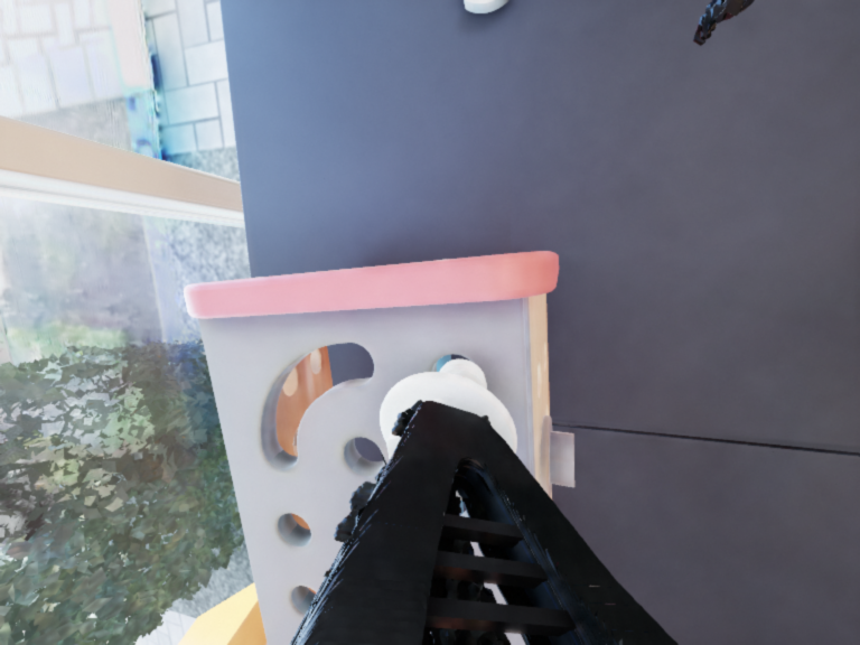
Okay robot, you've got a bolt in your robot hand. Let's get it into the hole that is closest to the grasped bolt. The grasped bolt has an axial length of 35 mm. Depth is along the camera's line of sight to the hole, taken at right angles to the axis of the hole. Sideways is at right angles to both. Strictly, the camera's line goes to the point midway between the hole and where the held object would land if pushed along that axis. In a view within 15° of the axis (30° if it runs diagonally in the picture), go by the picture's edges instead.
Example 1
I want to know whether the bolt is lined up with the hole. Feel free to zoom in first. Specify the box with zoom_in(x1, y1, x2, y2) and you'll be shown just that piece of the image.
zoom_in(400, 290, 540, 430)
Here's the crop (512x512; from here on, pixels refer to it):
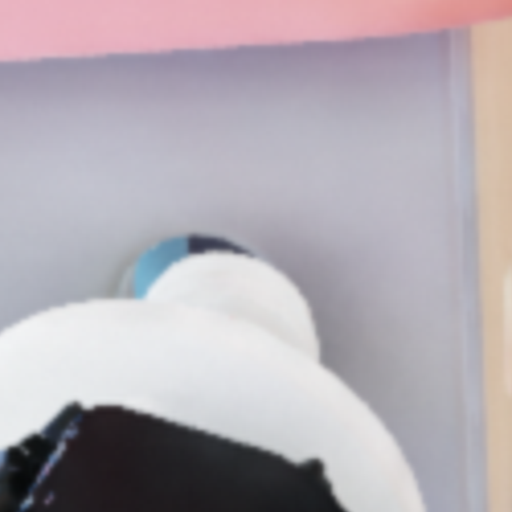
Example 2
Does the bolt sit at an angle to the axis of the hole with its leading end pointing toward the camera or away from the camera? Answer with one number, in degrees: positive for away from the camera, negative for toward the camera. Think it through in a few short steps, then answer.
Leading end at (233, 314)
10 mm back along its center line: (208, 385)
If it were straight, that would be at (215, 358)
The difference has a component of 29.0 px away from the camera
At about 11.98 px/mm, that's 29.0 / 11.98 = 2.4 mm
Its back end leans asin(2.4 / 10) = 14° that way, so its leading end points toward the camera
Final answer: -14
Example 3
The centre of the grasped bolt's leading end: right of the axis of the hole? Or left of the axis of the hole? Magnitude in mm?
right, 2.4 mm
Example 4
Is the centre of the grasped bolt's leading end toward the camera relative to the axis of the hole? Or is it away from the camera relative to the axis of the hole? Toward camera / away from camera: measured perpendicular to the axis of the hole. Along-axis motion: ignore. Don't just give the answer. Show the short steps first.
Leading end at (233, 314), hole at (199, 321)
Gap along the axis ≈ 3.0 mm
Pushed straight in, it lands at (238, 302)
Its miss has a component of 34.3 px toward the camera
Scale that way ≈ 10.67 px/mm
Offset = 34.3 / 10.67 = 3.2 mm
Final answer: toward
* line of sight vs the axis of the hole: 23°
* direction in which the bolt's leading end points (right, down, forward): [0.28, -0.41, 0.87]
